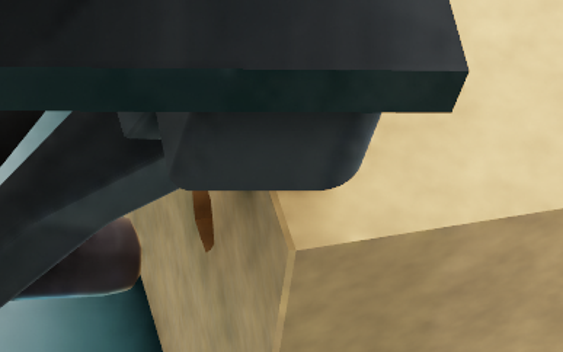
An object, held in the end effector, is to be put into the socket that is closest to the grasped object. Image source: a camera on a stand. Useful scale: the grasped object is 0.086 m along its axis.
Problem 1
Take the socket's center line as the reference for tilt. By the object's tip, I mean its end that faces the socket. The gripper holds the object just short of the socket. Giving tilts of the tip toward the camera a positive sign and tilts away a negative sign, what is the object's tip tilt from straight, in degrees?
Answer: -5°

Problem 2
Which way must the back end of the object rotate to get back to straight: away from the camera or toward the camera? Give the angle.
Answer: Away from the camera, 5°

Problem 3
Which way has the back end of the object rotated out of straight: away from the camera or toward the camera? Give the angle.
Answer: Toward the camera, 5°

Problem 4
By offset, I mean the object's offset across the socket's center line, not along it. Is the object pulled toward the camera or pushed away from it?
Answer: pushed

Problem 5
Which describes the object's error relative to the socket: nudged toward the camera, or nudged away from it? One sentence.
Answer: It's nudged away from the camera.

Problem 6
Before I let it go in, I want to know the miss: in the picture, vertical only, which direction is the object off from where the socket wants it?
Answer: Down

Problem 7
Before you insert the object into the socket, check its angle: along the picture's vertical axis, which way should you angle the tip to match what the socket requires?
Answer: Up

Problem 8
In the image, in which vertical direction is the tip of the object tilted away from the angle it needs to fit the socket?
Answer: Down
